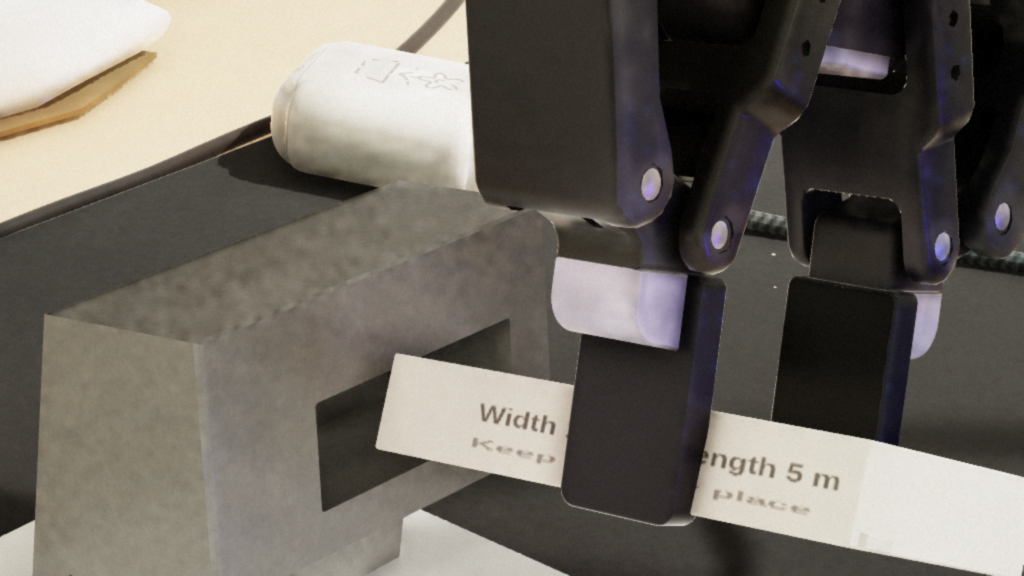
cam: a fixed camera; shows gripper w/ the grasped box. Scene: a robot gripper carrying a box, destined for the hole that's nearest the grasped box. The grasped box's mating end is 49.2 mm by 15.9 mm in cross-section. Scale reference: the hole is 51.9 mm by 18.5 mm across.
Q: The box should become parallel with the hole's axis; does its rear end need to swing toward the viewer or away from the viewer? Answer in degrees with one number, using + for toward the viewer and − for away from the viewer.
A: -4
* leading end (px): (478, 420)
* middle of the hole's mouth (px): (418, 411)
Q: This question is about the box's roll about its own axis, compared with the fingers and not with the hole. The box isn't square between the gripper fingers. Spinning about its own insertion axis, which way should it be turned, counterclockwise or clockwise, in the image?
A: counterclockwise
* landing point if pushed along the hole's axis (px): (450, 414)
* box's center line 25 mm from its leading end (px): (594, 443)
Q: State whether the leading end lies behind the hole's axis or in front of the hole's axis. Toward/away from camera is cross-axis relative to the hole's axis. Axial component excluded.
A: behind
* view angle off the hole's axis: 53°
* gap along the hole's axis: 0.61 cm
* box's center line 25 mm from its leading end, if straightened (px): (600, 445)
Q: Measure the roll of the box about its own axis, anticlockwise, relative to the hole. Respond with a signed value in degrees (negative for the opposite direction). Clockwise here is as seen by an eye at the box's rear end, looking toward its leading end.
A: -24
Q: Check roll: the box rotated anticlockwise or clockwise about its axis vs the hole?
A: clockwise
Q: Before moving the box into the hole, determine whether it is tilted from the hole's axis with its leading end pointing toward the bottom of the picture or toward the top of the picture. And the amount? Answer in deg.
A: 0°
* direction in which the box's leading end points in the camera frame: [-0.76, -0.12, 0.64]
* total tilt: 4°
